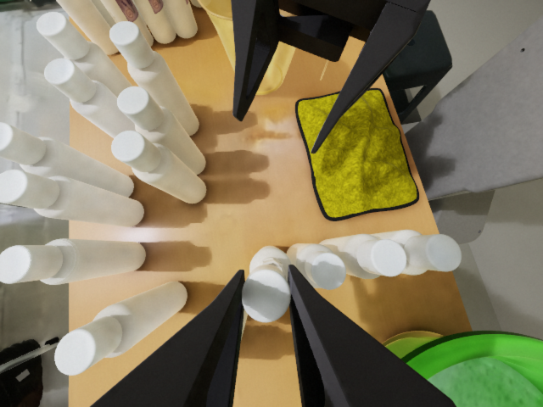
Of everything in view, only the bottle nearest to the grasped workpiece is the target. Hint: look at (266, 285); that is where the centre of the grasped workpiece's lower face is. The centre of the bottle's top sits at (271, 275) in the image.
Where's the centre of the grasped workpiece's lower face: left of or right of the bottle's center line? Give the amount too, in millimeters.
Left, 3.3 mm
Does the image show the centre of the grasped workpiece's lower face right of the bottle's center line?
No
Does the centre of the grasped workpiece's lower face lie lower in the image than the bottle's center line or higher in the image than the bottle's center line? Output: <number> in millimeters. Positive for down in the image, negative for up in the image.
+3.3
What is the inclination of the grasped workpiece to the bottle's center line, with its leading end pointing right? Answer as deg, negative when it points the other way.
+0.2
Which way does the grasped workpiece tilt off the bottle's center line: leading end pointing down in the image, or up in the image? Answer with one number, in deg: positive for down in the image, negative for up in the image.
+0.2
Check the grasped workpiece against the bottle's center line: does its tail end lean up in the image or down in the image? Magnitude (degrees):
Up, 0.2°
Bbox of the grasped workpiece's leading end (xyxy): [245, 264, 287, 308]
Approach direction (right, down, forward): [-0.02, 0.20, 0.98]
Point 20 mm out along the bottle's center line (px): (272, 280)
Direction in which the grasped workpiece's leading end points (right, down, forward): [-0.01, 0.20, 0.98]
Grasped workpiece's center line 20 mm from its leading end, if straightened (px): (266, 294)
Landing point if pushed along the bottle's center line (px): (266, 280)
